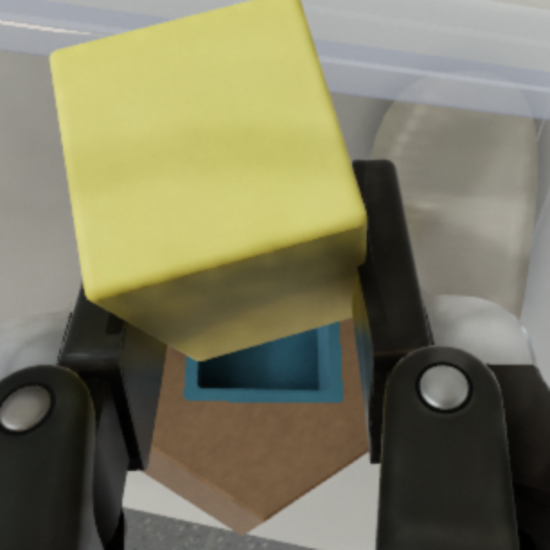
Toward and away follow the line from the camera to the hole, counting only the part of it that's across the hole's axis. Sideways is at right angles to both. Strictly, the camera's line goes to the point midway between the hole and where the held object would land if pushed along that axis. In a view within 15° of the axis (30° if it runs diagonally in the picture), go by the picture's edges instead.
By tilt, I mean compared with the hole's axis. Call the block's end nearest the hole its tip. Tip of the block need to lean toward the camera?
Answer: Yes
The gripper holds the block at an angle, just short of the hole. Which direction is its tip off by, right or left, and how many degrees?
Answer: Right, 10 degrees
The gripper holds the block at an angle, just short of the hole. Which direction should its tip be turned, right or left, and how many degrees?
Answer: Left, 10 degrees
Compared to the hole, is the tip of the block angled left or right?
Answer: Right.
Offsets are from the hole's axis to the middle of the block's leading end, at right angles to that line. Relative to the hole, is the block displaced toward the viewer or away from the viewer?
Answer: Toward the viewer
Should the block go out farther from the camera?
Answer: Yes
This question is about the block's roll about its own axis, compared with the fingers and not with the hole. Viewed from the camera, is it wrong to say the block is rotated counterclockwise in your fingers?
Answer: No
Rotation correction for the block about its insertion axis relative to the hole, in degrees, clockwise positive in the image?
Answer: +14
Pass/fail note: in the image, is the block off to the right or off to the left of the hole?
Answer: Off to the left
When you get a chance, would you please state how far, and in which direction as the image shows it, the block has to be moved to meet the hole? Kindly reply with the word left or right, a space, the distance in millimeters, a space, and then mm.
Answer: right 7.3 mm
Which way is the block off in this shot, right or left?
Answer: It's off to the left.
